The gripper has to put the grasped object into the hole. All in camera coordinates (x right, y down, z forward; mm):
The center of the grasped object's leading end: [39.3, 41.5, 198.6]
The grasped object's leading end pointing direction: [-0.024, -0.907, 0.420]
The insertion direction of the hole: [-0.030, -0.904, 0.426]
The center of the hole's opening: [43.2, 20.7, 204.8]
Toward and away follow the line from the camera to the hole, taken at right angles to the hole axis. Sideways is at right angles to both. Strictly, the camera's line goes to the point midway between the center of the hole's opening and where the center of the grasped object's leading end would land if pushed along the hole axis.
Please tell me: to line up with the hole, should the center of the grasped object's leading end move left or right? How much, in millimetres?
Right, 5.1 mm
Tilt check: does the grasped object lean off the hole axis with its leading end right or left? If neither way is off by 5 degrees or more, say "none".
none
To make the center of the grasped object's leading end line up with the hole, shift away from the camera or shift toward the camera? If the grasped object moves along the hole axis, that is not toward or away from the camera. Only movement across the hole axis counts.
Toward
